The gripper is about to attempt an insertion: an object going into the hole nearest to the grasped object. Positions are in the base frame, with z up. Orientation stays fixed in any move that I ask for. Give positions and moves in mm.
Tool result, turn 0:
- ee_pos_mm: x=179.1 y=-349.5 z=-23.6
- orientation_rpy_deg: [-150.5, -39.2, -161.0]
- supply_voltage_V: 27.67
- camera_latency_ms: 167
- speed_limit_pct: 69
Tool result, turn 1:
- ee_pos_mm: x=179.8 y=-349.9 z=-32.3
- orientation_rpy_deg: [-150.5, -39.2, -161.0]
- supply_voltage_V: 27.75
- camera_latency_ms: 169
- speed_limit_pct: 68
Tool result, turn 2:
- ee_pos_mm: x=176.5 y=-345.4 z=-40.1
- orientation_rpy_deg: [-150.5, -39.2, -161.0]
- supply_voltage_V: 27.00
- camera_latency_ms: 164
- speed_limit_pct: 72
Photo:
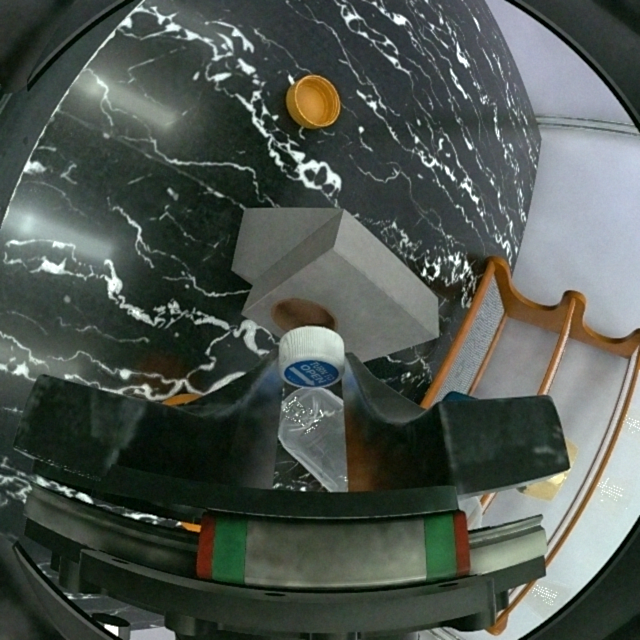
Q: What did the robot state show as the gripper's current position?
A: x=176.5 y=-345.4 z=-40.1

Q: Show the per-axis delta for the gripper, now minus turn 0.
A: x=-2.6 y=4.1 z=-16.5
